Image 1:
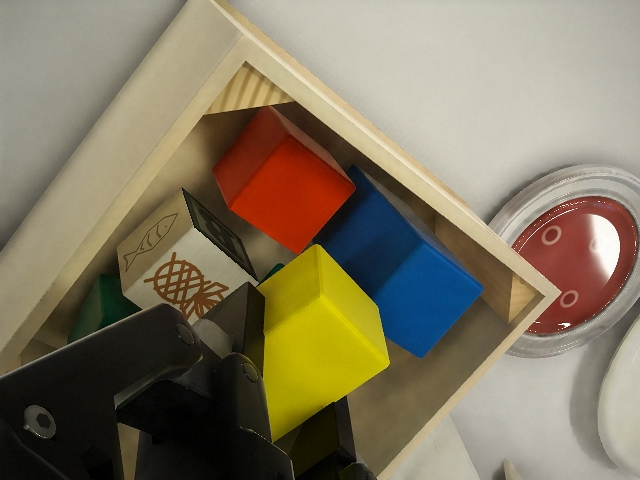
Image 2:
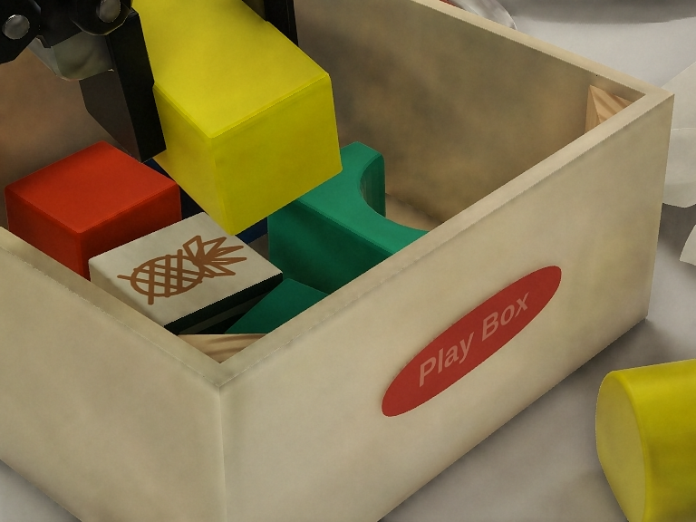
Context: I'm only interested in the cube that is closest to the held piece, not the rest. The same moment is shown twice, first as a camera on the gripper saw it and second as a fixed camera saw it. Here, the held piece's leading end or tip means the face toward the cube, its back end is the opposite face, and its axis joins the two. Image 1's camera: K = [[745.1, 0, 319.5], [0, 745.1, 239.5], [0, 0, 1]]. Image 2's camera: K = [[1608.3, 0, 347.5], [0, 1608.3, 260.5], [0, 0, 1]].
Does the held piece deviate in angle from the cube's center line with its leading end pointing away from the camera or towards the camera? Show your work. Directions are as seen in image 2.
If it were straight, the held piece would be seen about 60° from end-on
It's seen about 46° from end-on
Its back end leans 60 - 46 = 14° towards the camera, so its leading end points away from the camera
=> away
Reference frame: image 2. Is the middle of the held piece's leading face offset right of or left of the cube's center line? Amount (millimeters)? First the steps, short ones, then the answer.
Leading end at (206, 125), cube at (184, 264)
Gap along the axis ≈ 23.8 mm
Pushed straight on, it lands at (213, 218)
Its miss has a component of 31.9 px right
Scale that way ≈ 4.62 px/mm
Offset = 31.9 / 4.62 = 6.9 mm
=> 6.9 mm right
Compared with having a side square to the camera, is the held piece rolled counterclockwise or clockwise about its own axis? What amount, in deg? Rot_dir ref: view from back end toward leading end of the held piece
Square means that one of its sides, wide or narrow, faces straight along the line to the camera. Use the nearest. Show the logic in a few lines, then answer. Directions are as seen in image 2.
Across its leading end, its midline runs from (149, 158) to (261, 94)
Square to the camera, that would run from (138, 136) to (273, 114)
So it's rolled about 28° counterclockwise
=> 28° counterclockwise
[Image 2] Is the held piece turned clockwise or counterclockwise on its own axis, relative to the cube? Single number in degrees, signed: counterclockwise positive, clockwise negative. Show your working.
Across its leading end, its midline runs from (149, 158) to (261, 94)
Matched to the cube, that would run from (149, 158) to (261, 94)
So it's rolled about 0°
=> 0
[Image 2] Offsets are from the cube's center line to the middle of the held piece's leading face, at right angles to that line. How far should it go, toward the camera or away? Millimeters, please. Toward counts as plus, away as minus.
+16.8 mm
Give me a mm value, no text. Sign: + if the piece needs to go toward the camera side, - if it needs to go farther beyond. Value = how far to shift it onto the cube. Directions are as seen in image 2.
16.8
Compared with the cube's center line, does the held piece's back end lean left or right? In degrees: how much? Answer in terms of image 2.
4° left
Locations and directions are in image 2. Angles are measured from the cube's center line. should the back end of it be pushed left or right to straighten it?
right
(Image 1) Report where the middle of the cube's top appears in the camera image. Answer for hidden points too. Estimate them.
(193, 289)
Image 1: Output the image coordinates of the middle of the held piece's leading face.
(268, 334)
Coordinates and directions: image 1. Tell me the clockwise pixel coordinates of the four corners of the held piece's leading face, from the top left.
(158, 360), (315, 240), (380, 308), (226, 418)
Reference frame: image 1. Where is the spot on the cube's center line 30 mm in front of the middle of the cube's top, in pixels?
(210, 345)
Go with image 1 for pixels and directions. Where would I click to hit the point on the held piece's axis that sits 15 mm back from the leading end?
(267, 365)
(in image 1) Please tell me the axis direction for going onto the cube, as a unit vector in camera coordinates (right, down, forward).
[-0.30, -0.46, 0.84]
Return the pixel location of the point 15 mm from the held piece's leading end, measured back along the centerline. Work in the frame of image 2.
(197, 74)
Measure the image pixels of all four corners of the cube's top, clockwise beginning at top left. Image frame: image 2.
(85, 257), (205, 208), (285, 271), (161, 326)
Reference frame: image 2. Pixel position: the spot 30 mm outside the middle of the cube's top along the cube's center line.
(174, 143)
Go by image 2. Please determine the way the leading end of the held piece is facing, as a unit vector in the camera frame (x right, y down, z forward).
[0.05, 0.65, 0.76]
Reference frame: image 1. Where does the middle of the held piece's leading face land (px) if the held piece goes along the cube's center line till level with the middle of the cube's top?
(249, 291)
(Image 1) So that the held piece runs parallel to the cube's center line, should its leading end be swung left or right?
left
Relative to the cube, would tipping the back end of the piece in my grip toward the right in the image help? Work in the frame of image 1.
Yes
